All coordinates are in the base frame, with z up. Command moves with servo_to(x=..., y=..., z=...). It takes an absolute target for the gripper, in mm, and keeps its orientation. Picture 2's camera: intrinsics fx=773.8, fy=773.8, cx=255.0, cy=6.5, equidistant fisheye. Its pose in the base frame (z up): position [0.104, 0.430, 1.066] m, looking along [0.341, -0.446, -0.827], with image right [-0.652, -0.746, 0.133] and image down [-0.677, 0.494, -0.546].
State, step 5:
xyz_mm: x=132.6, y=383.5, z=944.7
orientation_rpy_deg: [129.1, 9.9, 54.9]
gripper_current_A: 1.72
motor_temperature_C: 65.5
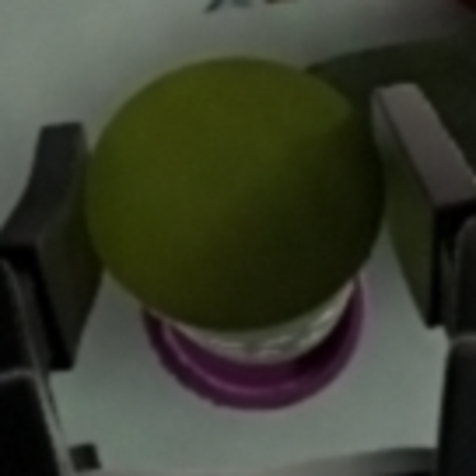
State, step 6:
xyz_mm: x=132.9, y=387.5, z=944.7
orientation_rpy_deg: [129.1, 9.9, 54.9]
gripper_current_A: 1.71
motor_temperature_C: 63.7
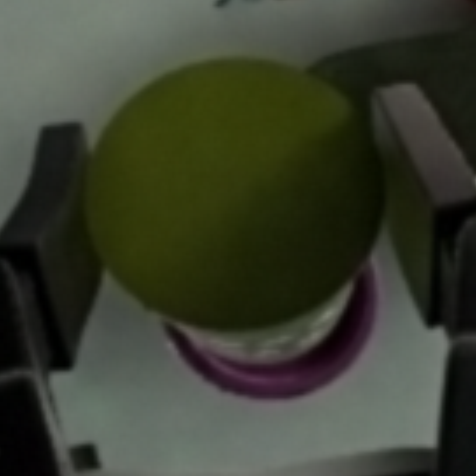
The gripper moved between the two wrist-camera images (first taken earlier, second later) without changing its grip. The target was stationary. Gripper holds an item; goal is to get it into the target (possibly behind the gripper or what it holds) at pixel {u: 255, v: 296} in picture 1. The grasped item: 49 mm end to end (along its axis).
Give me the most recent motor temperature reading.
63.7 C
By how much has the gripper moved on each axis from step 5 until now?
x=0.3, y=4.0, z=0.0
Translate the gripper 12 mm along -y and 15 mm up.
servo_to(x=132.9, y=375.5, z=959.7)
